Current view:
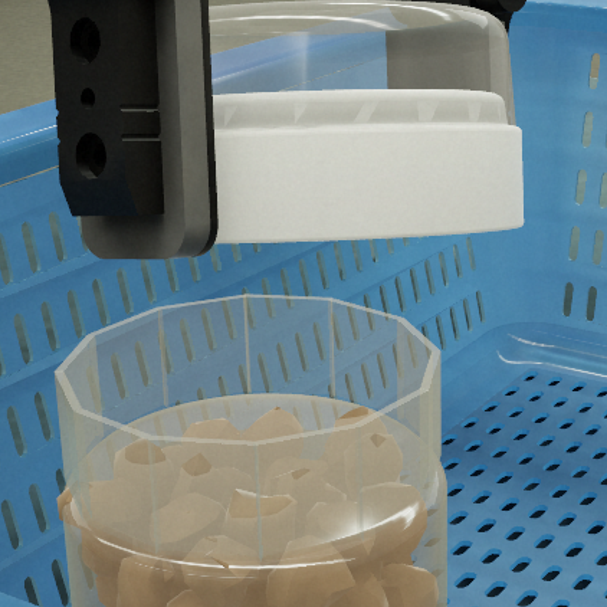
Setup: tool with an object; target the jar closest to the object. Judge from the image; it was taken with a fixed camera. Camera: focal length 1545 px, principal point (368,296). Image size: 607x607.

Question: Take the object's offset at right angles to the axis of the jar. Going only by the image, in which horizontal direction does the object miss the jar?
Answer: Rightward
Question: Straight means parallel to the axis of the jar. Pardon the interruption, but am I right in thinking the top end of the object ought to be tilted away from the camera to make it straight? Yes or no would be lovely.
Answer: No
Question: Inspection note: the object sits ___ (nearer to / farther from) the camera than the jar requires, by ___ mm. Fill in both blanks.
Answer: Farther from, 12 mm
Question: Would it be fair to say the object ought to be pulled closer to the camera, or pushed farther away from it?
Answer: pulled
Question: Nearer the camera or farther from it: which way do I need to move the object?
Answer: Nearer the camera.
